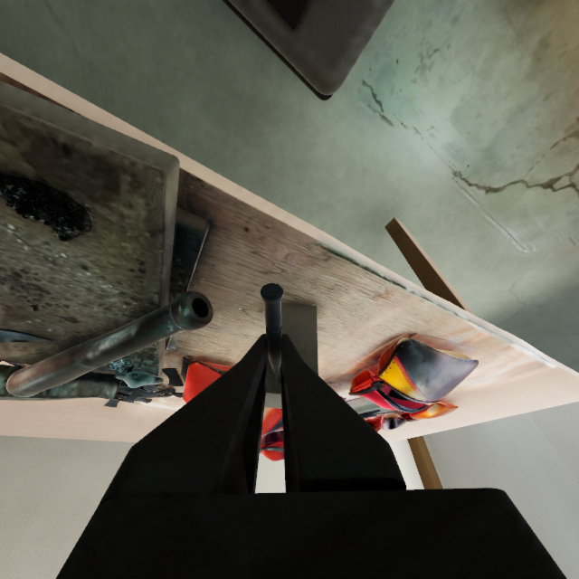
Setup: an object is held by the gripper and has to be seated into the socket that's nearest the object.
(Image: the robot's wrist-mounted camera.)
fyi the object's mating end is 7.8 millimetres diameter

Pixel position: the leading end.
[276, 371]
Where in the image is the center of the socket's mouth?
[282, 377]
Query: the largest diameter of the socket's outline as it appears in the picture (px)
13 px
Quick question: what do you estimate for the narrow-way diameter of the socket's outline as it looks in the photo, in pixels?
13 px
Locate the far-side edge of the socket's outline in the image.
[282, 370]
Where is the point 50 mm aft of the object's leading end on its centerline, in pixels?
[274, 329]
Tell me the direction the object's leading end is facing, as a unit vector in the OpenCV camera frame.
[-0.02, 0.69, 0.72]
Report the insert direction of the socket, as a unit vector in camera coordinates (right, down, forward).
[-0.05, 0.70, 0.72]
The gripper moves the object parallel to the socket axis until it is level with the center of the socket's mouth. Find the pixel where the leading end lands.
[276, 377]
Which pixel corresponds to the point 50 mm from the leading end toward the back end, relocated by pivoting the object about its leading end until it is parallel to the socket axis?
[277, 328]
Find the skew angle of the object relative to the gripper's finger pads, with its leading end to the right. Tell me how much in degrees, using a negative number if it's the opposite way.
1
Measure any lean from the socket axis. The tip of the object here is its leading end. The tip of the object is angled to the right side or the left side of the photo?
It is angled to the right side.
